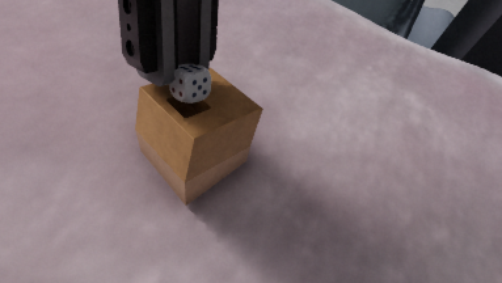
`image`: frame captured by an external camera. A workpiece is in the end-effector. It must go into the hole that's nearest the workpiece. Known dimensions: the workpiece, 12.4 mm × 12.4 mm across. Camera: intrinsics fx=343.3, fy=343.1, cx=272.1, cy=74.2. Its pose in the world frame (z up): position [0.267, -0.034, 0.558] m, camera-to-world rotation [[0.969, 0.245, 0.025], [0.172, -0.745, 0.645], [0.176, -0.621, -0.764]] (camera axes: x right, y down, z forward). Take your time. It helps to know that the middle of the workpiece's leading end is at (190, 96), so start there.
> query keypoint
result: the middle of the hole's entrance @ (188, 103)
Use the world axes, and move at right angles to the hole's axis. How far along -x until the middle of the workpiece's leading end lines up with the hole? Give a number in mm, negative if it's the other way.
-0.1
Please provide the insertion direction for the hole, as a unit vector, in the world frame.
[-0.05, -0.35, -0.94]
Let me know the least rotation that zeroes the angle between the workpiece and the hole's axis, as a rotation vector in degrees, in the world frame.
[11, 11, -5]
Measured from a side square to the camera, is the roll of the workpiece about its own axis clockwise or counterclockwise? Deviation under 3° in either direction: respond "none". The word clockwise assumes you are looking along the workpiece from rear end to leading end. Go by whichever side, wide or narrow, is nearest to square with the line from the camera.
Counterclockwise
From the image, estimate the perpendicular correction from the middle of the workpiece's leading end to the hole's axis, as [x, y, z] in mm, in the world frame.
[0.1, -0.2, 0.1]
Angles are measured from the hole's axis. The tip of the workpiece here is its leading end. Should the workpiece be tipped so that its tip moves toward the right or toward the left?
Its tip should move toward the left.
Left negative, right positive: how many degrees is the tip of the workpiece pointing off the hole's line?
9.2°
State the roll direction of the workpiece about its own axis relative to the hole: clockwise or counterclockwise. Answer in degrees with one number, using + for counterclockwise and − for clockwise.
-3.2
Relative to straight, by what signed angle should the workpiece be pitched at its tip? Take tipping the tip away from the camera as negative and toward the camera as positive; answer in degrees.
-12.7°
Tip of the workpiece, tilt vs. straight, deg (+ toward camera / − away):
12.7°
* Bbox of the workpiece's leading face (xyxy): [168, 89, 211, 105]
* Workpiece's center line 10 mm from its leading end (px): (190, 74)
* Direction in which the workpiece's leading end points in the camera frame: [-0.09, 0.94, 0.32]
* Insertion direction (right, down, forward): [-0.27, 0.83, 0.49]
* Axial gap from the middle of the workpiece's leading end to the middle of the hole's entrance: 3.5 mm
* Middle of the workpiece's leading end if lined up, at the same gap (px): (190, 97)
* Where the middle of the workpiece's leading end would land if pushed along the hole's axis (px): (188, 103)
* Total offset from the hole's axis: 0.2 mm
